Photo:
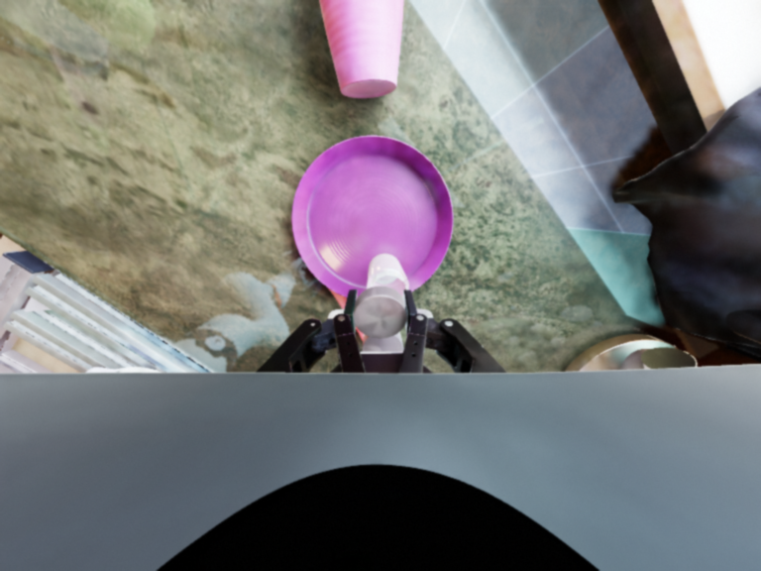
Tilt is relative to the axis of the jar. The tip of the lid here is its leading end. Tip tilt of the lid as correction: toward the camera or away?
As correction, the tip should be tilted 11° away from the camera.

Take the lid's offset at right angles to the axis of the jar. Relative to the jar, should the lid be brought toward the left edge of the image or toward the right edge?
It should be brought toward the right edge.

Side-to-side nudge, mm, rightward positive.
9.3 mm

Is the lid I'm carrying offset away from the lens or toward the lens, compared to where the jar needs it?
It's offset away from the lens.

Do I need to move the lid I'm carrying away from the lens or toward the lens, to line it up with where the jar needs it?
I need to move it toward the lens.
